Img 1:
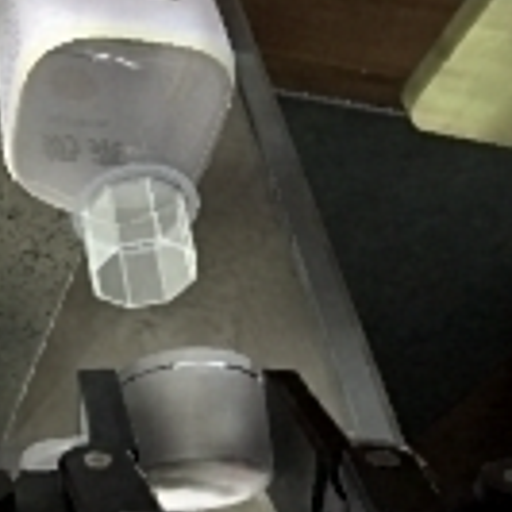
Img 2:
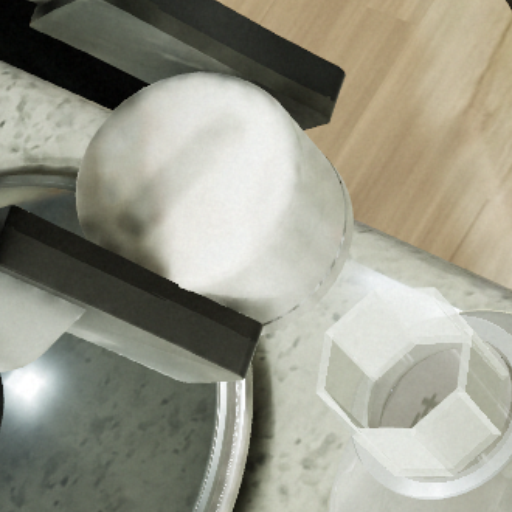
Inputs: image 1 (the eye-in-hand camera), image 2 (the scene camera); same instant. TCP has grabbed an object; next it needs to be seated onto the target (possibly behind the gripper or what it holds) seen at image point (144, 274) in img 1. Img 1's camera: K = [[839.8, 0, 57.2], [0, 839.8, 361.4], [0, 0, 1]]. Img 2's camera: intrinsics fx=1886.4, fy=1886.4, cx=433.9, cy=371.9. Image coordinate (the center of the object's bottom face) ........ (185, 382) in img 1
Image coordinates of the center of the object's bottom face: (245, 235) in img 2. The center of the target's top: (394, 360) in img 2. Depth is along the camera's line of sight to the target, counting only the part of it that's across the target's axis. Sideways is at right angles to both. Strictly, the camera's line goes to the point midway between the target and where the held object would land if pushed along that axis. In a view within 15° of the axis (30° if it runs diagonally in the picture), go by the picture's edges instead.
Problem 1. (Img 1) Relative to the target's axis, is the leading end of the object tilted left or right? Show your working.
Leading end at (185, 382)
20 mm back along its center line: (193, 476)
If it were straight, that would be at (203, 470)
The difference has a component of 11.6 px left
At about 5.29 px/mm, that's 11.6 / 5.29 = 2.2 mm
Its tail end leans asin(2.2 / 20) = 6° that way, so its leading end points right
Answer: right
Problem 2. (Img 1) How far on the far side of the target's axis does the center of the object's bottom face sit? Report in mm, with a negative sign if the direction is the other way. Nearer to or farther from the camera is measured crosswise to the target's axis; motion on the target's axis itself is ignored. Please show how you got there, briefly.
Img 1: leading end at (185, 382), target at (144, 274)
Img 2: leading end at (245, 235), target at (394, 360)
Let g be the gap along the axis, d the offset away from img 1's camera, and s the offset to the right in img 1
s ≈ 4.0 mm
In img 1 it looks 22.9 mm out along the axis: 0.78 g + 0.62 d - 0.01 s = 22.9
In img 2 it looks 26.6 mm out along the axis: 0.52 g - 0.59 d + 0.61 s = 26.6
Solving: g = 36.4 mm, d = -8.8 mm
Answer: -8.8
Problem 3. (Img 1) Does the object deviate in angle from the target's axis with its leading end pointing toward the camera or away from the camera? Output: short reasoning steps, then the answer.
Leading end at (185, 382)
20 mm back along its center line: (193, 476)
If it were straight, that would be at (203, 470)
The difference has a component of 5.0 px away from the camera
At about 2.23 px/mm, that's 5.0 / 2.23 = 2.2 mm
Its tail end leans asin(2.2 / 20) = 6° that way, so its leading end points toward the camera
Answer: toward
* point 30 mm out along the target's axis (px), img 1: (165, 381)
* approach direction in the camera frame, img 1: [-0.09, -0.83, 0.55]
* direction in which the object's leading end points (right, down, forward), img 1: [-0.01, -0.90, 0.44]
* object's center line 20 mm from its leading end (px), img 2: (195, 182)
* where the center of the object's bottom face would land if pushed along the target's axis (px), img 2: (343, 339)
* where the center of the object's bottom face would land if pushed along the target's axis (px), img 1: (156, 247)
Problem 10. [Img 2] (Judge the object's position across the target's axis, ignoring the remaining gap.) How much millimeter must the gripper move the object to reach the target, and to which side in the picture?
3.4 mm to the right
